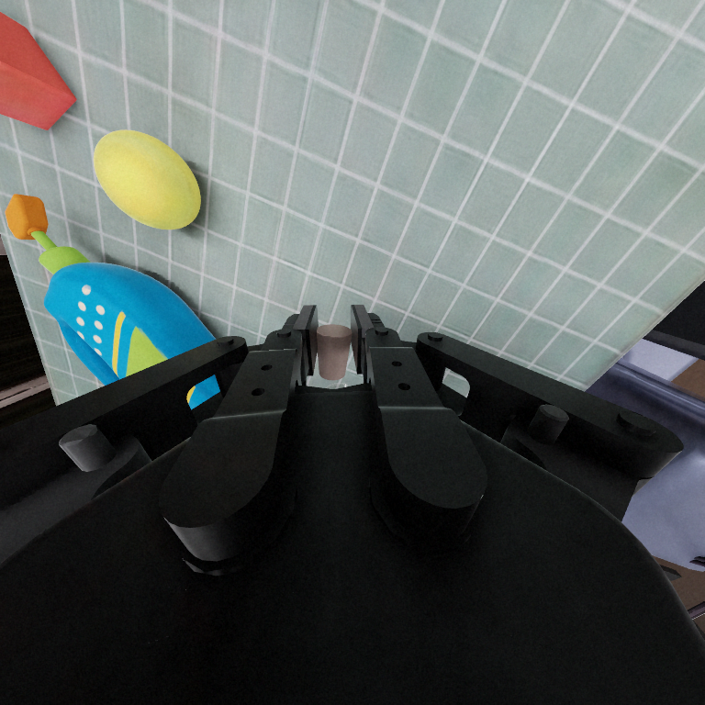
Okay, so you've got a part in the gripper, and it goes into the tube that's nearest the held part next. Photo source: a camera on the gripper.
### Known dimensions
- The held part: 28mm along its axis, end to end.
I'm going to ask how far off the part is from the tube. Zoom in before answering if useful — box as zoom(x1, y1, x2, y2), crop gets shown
zoom(270, 300, 410, 440)
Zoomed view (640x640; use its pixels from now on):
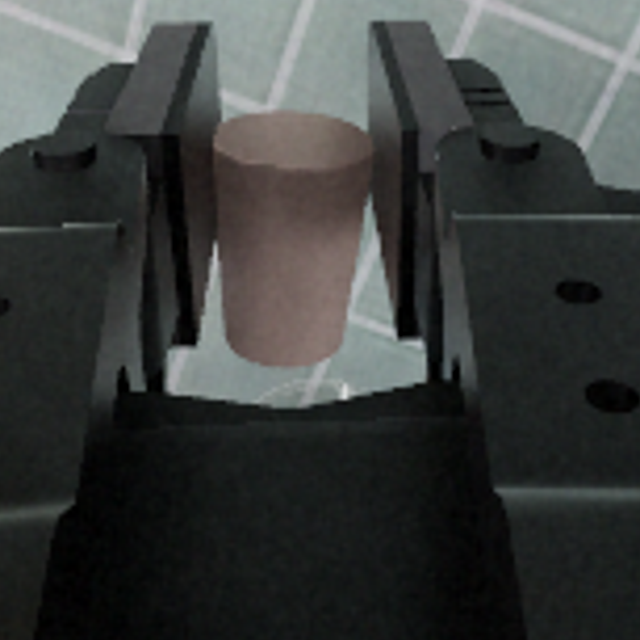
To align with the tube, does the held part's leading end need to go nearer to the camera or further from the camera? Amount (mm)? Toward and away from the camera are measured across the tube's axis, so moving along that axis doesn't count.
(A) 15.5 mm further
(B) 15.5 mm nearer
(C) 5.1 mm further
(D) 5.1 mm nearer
C
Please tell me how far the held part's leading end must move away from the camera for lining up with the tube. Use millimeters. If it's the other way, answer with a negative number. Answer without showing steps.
5.1
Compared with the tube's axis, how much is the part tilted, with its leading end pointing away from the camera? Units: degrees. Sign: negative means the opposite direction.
1.0
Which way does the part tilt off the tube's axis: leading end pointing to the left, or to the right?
Left
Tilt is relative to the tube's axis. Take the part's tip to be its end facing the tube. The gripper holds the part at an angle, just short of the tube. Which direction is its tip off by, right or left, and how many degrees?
Left, 4.6 degrees
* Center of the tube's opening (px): [316, 415]
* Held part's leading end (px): [284, 337]
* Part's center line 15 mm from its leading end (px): [288, 232]
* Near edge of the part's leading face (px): [285, 371]
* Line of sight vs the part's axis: 58.2°
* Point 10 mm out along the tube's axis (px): [314, 355]
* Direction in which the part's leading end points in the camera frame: [-0.08, 0.90, 0.44]
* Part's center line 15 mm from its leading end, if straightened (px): [278, 232]
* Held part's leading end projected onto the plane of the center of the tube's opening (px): [289, 439]
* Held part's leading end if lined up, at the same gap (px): [312, 316]
